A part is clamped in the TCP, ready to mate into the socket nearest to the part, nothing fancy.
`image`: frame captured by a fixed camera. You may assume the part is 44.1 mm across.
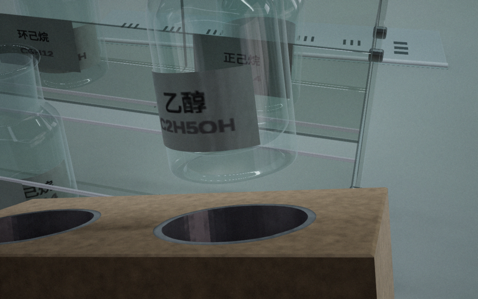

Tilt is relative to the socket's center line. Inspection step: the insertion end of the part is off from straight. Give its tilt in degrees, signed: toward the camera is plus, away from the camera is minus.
-9°
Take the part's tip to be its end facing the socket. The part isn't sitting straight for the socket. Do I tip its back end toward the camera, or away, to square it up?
Away
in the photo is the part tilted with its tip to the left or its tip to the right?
right
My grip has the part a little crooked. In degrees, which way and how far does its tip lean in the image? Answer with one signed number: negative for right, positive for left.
-2°
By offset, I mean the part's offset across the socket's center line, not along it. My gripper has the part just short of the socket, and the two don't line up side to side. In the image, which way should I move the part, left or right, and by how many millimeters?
Left, 1.4 mm
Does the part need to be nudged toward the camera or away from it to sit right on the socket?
Toward it
